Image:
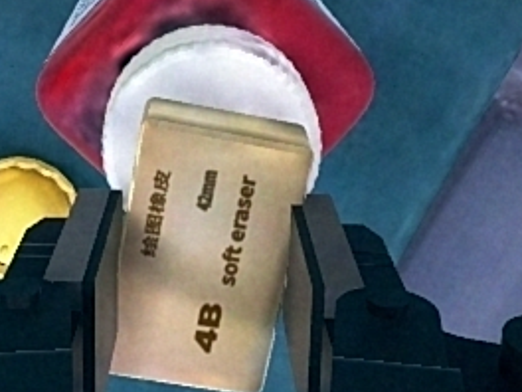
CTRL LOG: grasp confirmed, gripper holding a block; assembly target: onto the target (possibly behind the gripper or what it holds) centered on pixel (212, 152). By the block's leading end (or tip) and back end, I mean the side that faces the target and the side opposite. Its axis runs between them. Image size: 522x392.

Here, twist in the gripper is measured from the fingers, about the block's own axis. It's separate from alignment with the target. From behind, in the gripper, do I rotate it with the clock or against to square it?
against

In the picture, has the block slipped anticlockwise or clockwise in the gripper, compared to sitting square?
clockwise

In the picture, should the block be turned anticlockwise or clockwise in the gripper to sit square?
anticlockwise

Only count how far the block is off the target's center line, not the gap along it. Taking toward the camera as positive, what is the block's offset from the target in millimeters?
-9.4 mm

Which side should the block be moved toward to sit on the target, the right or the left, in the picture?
right

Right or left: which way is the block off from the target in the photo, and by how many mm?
Left, 2.5 mm
